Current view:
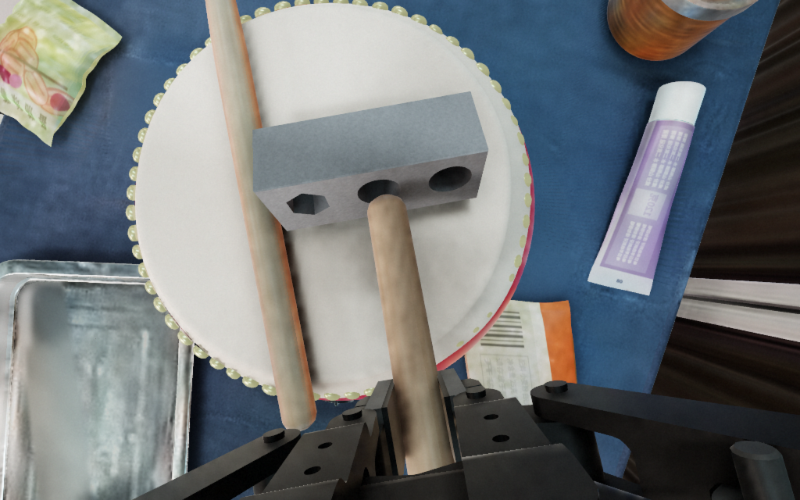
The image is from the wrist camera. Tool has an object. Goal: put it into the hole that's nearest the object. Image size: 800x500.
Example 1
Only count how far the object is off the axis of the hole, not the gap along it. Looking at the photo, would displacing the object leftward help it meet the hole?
Yes
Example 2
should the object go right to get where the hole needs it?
no
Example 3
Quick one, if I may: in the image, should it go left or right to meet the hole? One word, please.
left
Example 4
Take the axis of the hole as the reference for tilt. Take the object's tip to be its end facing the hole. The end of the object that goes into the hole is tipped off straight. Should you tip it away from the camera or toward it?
away
